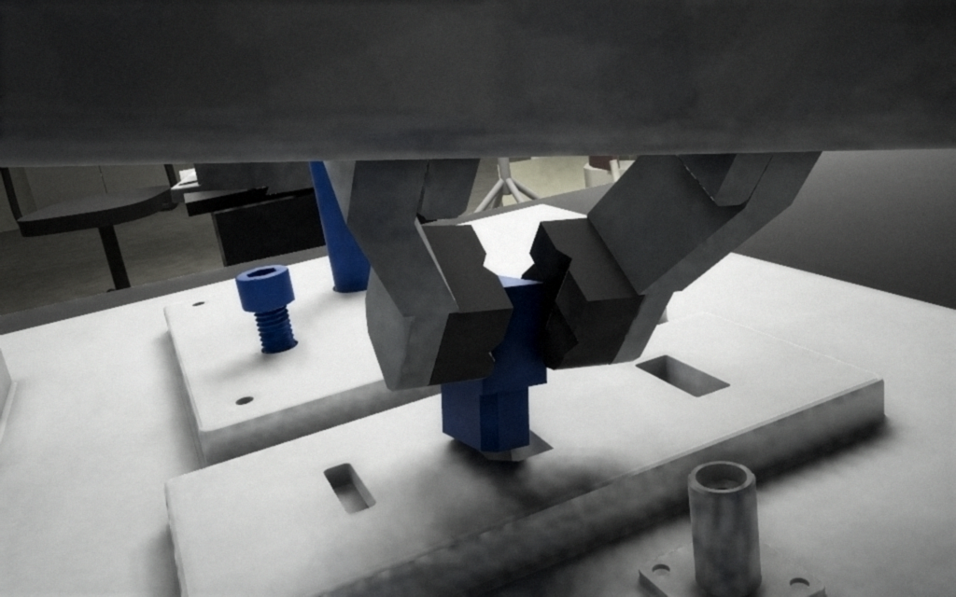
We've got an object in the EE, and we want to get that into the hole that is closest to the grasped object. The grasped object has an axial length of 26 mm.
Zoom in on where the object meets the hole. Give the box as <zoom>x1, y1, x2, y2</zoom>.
<zoom>350, 300, 620, 570</zoom>
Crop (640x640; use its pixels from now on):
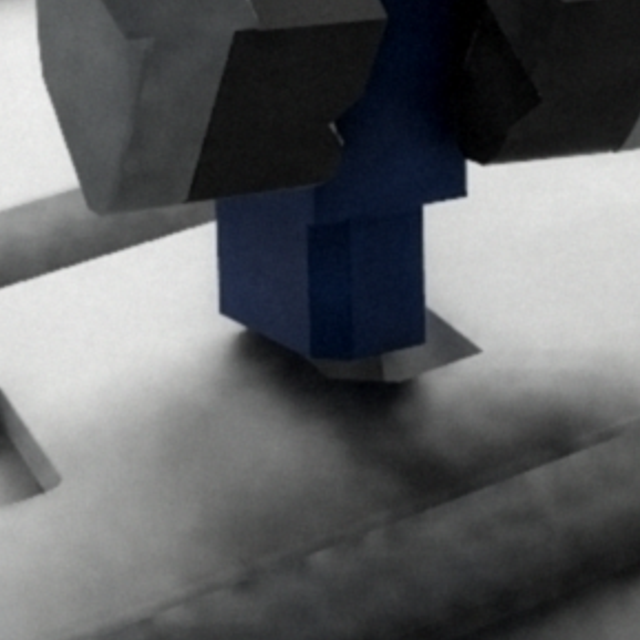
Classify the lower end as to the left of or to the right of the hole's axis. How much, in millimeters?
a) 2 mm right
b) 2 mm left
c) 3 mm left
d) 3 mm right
c
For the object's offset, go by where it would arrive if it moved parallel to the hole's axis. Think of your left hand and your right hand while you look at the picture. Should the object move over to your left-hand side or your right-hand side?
It should move over to the right-hand side.
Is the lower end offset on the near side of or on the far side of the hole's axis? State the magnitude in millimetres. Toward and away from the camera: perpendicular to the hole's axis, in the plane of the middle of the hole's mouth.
3 mm to the near side
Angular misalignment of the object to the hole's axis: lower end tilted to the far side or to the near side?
near side
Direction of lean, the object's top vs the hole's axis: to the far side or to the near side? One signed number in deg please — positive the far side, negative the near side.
9
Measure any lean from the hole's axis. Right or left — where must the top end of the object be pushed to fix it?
It must be pushed to the left.
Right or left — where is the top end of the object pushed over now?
It is pushed over to the right.
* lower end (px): [312, 324]
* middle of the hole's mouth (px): [359, 323]
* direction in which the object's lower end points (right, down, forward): [0.03, 0.99, 0.14]
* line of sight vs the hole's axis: 63 degrees
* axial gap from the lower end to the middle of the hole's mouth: 2 mm
